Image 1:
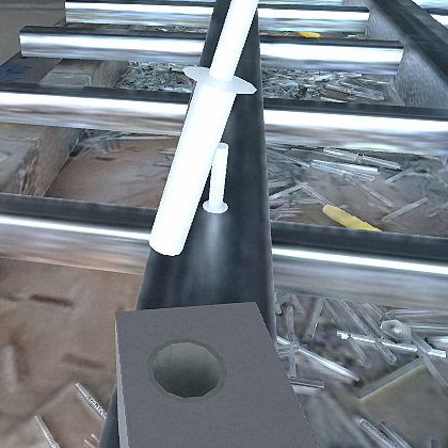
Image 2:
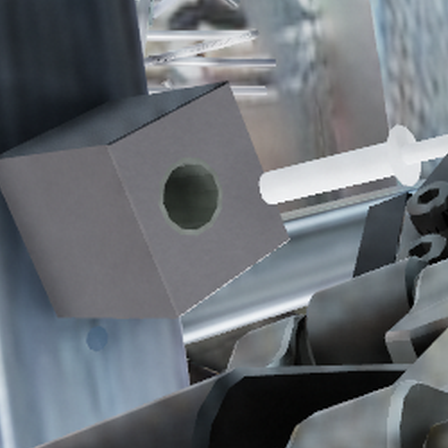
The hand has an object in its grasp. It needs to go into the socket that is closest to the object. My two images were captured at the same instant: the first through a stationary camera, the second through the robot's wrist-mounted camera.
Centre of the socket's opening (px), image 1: (186, 368)
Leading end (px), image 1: (165, 245)
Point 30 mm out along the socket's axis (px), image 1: (197, 216)
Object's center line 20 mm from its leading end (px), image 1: (208, 111)
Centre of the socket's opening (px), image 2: (191, 196)
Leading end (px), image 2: (269, 188)
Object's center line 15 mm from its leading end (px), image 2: (351, 167)
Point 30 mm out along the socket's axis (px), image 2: (316, 185)
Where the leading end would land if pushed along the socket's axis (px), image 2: (169, 197)
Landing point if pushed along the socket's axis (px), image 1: (161, 361)
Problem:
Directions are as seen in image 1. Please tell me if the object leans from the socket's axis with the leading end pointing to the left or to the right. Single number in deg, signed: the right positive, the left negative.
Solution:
-13
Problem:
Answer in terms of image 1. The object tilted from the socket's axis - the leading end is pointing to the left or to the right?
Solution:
Left
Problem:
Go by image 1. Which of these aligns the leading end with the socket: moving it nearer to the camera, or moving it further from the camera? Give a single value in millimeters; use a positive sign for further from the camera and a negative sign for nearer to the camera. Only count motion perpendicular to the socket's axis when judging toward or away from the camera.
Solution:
-0.9
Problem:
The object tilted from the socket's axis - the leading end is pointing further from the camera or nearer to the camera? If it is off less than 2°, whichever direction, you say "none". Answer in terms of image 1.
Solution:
Nearer
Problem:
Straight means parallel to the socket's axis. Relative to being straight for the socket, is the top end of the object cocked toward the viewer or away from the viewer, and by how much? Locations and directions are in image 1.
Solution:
Away from the viewer, 5°
